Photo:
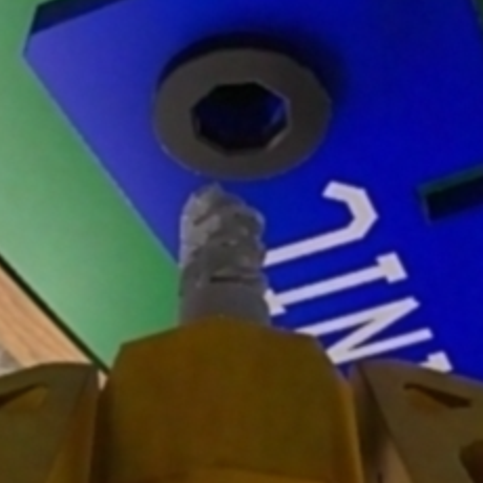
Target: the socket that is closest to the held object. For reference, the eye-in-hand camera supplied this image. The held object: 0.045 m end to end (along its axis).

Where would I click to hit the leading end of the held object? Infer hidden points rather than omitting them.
(222,208)

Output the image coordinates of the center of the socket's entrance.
(241,120)

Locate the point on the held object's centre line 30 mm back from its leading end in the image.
(223,405)

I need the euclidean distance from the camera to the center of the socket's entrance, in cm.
12.1 cm

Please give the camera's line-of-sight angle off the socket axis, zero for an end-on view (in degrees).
42°

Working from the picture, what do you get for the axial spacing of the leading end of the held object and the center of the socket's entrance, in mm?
12.9 mm

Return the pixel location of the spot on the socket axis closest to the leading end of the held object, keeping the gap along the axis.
(243,190)

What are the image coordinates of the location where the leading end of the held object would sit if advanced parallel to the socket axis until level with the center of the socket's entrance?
(221,137)

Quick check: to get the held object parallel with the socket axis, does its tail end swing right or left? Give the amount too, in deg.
0°

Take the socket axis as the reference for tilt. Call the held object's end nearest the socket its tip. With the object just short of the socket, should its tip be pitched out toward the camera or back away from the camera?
Out toward the camera

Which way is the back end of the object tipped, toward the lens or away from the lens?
Toward the lens

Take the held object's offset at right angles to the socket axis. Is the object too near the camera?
No

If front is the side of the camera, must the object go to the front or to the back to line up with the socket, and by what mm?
To the front, 3.2 mm.
